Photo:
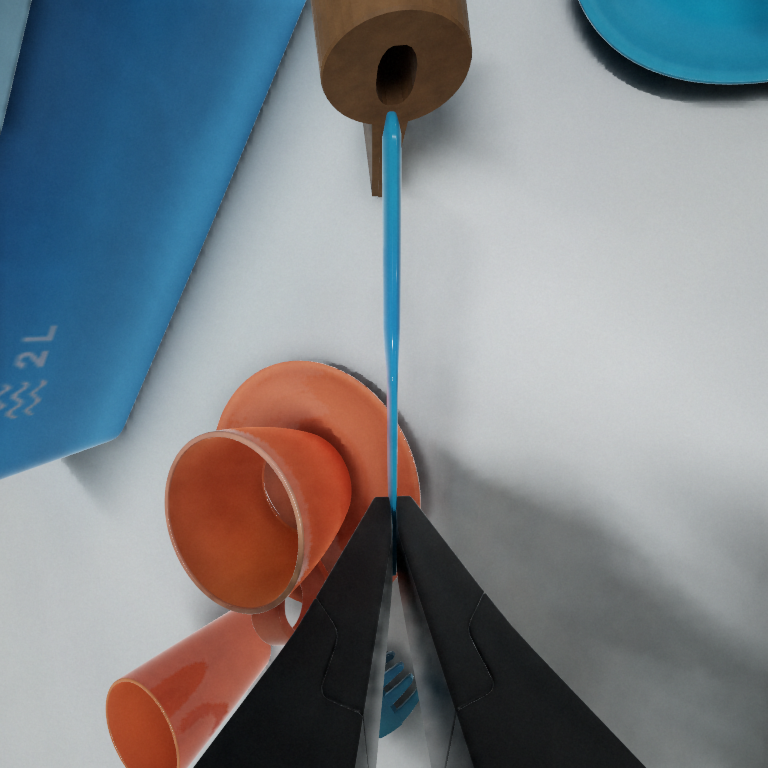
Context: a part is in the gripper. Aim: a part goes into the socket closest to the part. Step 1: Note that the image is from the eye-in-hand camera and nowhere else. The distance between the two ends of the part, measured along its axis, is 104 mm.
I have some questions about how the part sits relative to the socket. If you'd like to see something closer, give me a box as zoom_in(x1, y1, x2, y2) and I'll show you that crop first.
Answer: zoom_in(100, 0, 560, 460)
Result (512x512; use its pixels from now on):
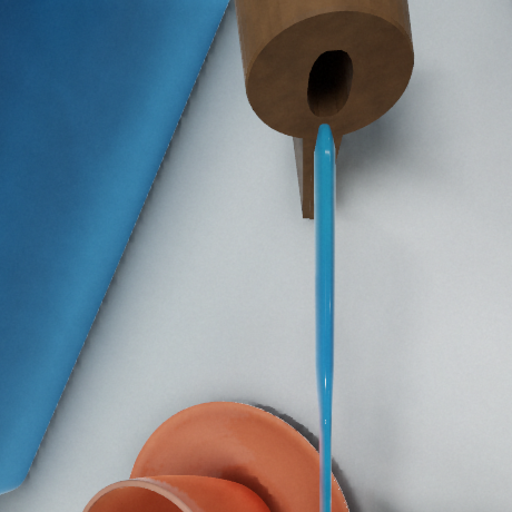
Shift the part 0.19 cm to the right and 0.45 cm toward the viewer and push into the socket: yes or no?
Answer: No. That move goes the wrong way. Swing the part's back end 8° to the right and 9° toward the viewer, pivoting on its leading end. Shift the part 0.19 cm to the right and 0.45 cm away from the viewer. Then guide it straight in.
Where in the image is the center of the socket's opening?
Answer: (329, 86)
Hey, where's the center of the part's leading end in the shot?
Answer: (324, 127)
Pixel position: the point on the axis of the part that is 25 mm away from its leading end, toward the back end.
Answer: (324, 269)
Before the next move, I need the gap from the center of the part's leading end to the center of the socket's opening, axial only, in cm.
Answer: 1.03
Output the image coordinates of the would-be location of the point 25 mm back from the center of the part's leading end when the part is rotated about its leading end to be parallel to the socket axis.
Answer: (341, 263)
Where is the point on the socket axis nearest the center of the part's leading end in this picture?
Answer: (336, 140)
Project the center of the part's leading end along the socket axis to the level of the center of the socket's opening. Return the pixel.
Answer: (317, 71)
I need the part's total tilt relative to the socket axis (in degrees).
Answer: 12
